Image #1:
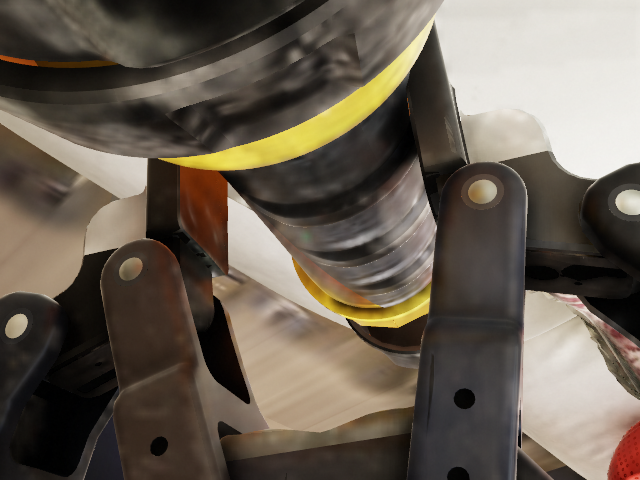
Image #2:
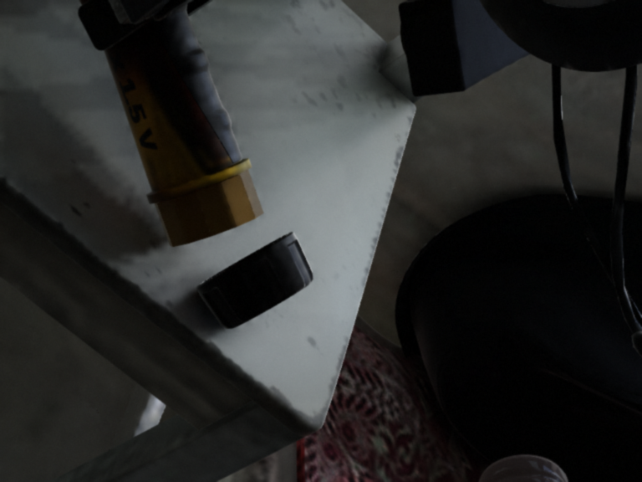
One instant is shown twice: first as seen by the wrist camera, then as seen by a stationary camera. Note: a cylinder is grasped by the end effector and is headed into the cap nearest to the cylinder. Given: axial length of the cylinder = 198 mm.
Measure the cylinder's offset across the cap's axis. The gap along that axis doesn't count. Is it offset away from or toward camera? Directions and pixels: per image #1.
Away
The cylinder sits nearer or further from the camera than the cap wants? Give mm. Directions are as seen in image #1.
Further, 2.2 mm.
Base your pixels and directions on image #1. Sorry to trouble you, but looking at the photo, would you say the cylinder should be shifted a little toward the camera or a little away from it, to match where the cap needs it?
toward
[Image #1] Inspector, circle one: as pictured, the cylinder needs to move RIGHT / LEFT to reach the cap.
Right
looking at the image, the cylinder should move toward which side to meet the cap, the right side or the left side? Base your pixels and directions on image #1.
the right side
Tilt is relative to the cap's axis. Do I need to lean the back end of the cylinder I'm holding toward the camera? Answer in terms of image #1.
No.
